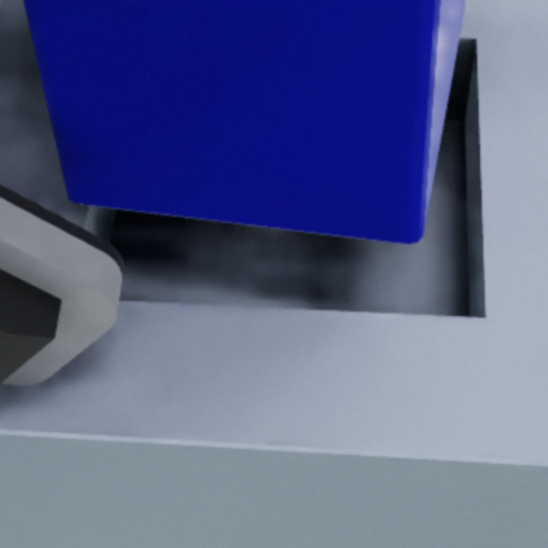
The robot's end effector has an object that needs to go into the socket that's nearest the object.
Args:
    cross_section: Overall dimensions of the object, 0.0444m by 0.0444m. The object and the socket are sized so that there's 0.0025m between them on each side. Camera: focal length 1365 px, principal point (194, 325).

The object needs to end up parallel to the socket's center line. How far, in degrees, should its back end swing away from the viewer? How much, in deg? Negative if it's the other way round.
-0.3
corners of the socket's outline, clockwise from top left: (123, 28), (477, 37), (487, 320), (68, 300)
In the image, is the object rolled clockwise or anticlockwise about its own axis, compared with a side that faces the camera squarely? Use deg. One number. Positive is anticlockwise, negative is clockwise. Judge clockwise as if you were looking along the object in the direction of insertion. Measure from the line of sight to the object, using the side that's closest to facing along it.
-13.4
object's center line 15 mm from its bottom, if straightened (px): (273, 13)
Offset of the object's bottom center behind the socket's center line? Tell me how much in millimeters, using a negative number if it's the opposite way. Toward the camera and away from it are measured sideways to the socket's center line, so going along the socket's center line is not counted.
7.9
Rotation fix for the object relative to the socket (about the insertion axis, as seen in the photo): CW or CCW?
CCW
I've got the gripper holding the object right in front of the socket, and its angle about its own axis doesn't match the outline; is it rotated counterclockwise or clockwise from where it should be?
It's rotated 7.7° clockwise from where it should be.
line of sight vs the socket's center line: 44.4°
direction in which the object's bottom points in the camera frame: [0.08, 0.61, 0.79]
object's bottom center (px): (274, 103)
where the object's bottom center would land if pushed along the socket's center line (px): (274, 117)
